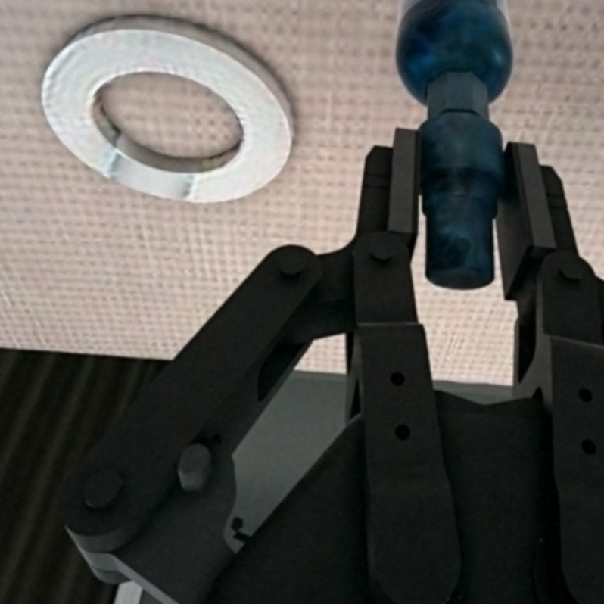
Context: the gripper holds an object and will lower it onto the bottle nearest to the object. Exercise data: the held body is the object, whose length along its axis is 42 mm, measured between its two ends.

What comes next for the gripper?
Tilt the object's back end 3° right and 12° toward the camera, pivoting on its leading end. Move the object 2.3 mm away from the camera. Then slide it straight on.
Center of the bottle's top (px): (457, 132)
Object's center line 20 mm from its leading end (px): (457, 199)
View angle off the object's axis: 56°
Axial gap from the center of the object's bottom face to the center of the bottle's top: 3.6 mm
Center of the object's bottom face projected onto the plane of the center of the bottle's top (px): (458, 127)
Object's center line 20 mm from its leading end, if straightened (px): (461, 189)
